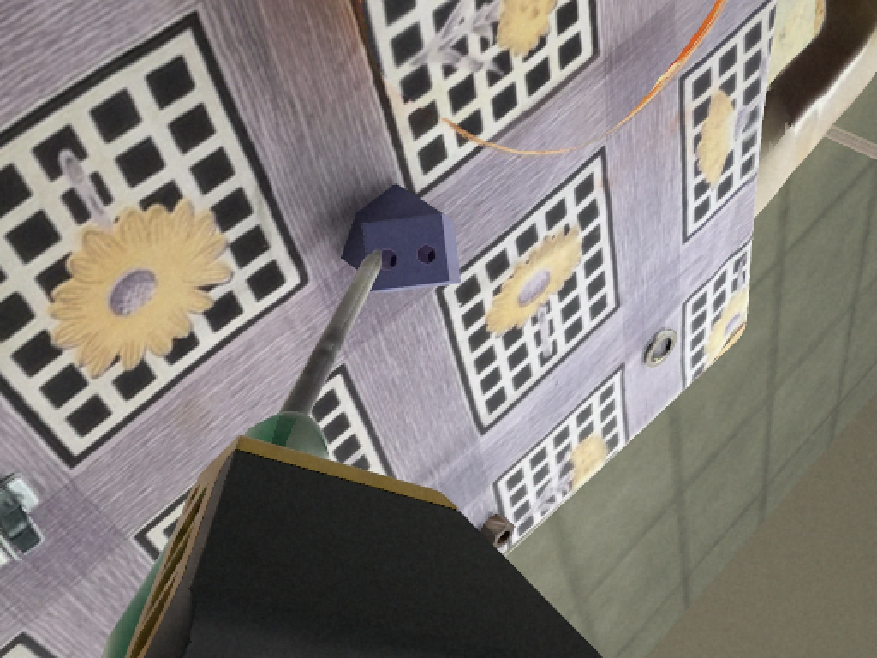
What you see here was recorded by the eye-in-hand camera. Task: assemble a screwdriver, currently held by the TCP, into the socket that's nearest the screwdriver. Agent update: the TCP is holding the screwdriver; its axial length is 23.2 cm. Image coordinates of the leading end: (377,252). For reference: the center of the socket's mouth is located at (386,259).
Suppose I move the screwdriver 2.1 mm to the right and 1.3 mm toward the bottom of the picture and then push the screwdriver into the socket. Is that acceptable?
No. That move goes the wrong way. Tilt the screwdriver's tail end 4° to the left and 17° toward the top of the picture, pivoting on its leading end. Move the screwdriver 2.1 mm to the left and 1.3 mm toward the bottom of the picture. Then slide it straight in.
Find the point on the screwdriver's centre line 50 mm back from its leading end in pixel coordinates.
(356,294)
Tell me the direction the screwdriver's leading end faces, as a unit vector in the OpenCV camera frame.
[0.07, -0.32, 0.95]
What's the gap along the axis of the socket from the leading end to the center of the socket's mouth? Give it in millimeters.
Can't tell exactly when looking along the axis: roughly 2 to 42 mm. A look from the side would help.
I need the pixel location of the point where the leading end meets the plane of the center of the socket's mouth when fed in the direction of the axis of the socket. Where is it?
(392,256)
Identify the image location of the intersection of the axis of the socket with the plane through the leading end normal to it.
(371,256)
